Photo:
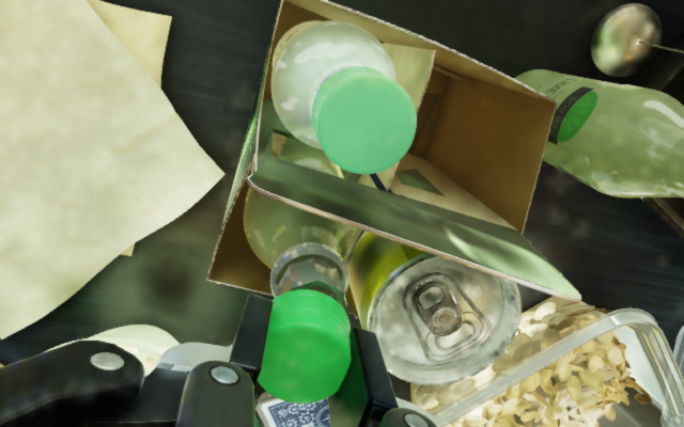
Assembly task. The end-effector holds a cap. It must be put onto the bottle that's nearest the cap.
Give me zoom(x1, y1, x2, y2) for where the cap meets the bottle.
zoom(200, 230, 370, 400)
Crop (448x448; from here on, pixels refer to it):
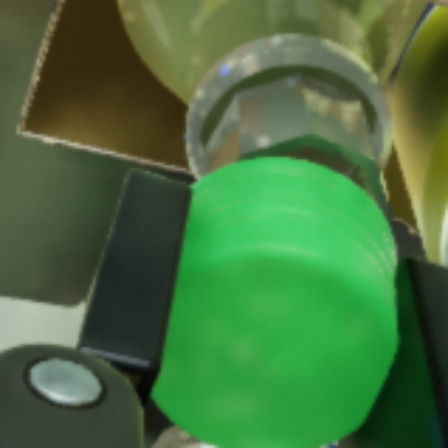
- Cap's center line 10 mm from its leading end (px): (272, 308)
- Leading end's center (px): (277, 251)

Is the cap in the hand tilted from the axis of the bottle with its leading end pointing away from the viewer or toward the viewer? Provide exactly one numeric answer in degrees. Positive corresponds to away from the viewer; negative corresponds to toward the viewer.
1
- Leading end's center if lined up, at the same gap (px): (303, 230)

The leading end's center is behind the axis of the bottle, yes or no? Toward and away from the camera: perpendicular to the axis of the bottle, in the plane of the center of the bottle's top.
Yes

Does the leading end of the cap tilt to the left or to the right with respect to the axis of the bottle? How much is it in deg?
6° right
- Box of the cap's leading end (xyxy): [160, 150, 392, 345]
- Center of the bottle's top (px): (301, 214)
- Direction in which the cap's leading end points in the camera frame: [-0.02, -0.37, 0.93]

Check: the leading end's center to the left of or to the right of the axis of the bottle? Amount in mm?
3 mm left

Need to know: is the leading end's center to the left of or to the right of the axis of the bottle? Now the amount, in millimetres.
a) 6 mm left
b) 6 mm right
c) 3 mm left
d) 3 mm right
c
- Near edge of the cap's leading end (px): (264, 150)
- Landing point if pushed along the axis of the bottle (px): (275, 235)
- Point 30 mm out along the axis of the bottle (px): (327, 400)
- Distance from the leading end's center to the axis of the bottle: 4 mm
